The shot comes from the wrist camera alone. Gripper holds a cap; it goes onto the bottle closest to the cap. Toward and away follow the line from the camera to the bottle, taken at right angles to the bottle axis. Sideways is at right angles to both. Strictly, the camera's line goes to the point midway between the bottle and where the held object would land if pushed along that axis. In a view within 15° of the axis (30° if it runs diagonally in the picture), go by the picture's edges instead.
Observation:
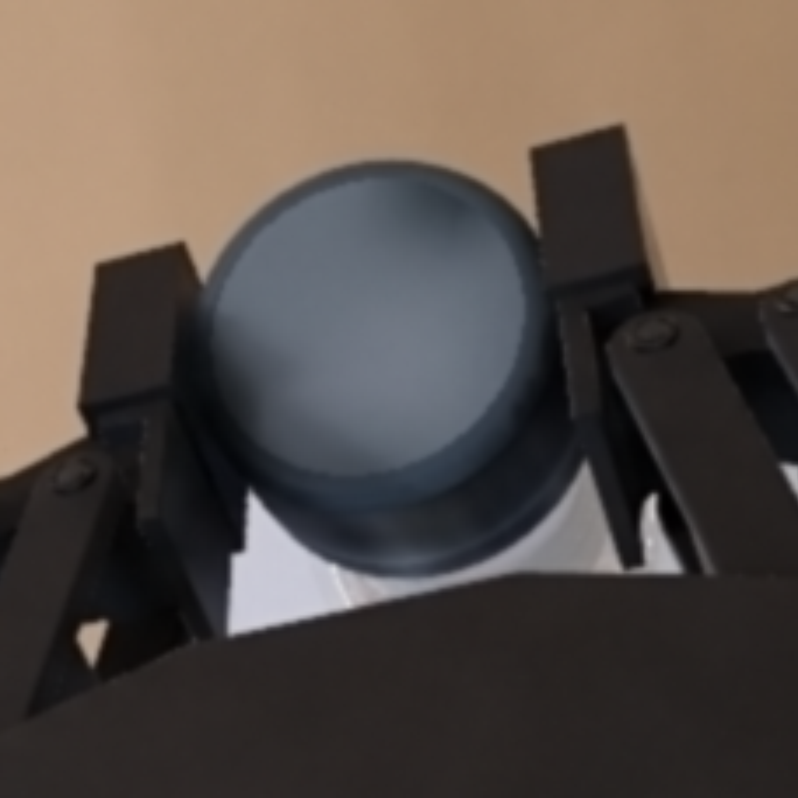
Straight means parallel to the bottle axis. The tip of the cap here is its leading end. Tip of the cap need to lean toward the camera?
No

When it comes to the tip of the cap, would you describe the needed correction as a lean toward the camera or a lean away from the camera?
Away

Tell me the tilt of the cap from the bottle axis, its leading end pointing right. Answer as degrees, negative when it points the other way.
+1

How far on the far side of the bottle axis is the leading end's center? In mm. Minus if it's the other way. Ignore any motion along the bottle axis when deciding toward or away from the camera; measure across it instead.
+2.4
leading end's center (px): (418, 407)
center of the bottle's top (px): (448, 456)
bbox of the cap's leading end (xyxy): [245, 243, 600, 581]
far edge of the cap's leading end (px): (340, 270)
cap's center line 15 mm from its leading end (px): (373, 337)
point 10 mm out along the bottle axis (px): (426, 417)
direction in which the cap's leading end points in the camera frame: [0.31, 0.35, 0.88]
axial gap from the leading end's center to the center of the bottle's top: 6.9 mm
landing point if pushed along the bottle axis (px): (434, 434)
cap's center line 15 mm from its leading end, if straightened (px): (382, 343)
